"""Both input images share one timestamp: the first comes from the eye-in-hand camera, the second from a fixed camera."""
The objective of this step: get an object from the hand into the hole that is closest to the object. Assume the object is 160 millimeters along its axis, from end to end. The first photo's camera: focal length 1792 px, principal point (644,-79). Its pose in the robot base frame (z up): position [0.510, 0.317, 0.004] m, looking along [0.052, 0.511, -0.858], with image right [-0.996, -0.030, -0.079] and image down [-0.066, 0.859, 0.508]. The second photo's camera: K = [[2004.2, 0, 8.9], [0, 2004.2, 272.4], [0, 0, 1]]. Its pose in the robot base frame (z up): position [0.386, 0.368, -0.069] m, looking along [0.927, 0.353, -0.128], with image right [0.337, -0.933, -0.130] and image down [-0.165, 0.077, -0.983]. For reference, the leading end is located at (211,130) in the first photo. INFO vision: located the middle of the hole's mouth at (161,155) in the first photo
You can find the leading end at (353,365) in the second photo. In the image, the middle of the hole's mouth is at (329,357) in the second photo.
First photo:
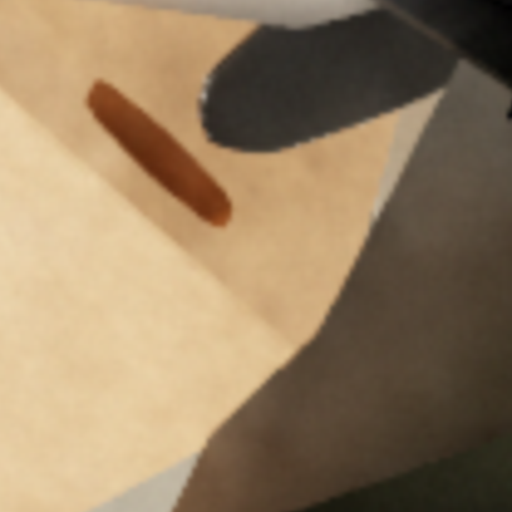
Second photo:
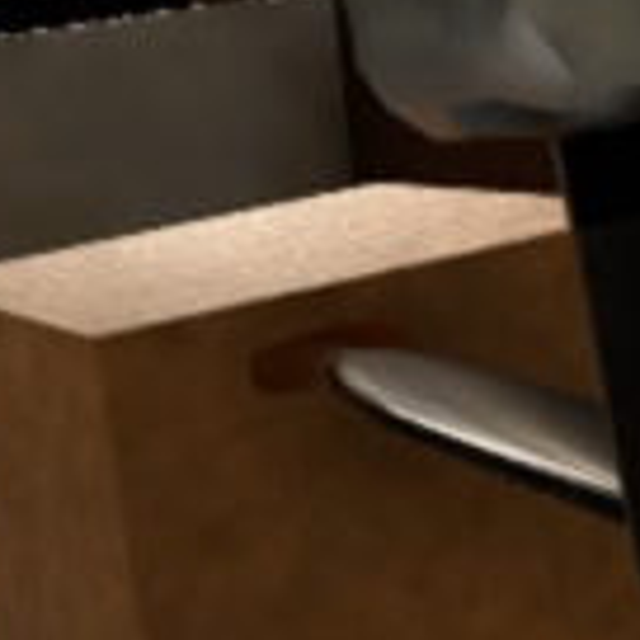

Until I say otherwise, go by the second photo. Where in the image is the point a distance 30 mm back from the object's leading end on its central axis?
(550,437)
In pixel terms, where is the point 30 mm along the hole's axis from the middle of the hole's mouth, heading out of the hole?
(527,407)
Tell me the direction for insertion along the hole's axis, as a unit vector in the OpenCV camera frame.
[-0.32, -0.08, 0.94]
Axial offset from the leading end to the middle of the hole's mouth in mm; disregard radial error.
5.0 mm
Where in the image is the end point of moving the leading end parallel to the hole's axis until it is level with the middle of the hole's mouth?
(324,358)
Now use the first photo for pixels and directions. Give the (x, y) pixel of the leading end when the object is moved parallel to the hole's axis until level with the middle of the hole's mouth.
(165,159)
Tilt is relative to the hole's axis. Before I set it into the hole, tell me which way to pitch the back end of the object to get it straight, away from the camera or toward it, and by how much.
Toward the camera by 3°
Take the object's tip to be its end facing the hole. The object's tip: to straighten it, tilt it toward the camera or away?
Away, by 3°.
